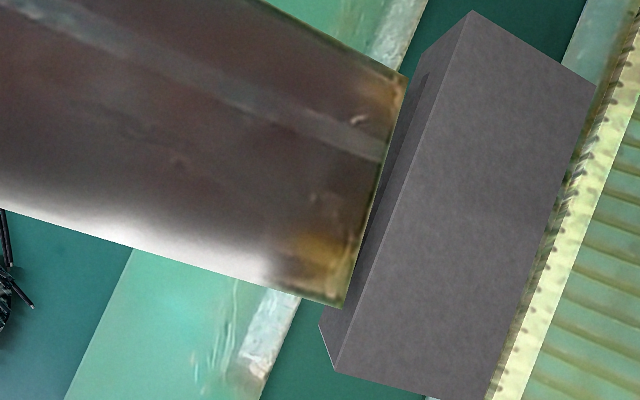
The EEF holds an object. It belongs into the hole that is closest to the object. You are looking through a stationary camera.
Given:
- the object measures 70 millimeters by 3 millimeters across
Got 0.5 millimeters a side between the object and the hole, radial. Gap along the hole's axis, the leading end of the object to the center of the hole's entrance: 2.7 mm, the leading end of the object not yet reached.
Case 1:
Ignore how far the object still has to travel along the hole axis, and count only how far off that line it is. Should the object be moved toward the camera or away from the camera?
away from the camera
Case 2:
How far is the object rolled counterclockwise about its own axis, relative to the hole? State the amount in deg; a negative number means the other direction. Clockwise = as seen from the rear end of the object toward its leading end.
10
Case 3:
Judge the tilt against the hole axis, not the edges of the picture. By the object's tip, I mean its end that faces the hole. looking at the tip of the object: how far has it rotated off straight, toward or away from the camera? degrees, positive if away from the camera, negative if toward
+2°
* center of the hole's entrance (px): (384, 185)
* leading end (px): (376, 184)
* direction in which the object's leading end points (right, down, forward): [0.91, 0.35, 0.22]
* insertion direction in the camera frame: [0.91, 0.36, 0.19]
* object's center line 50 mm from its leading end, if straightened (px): (202, 111)
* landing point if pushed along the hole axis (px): (384, 188)
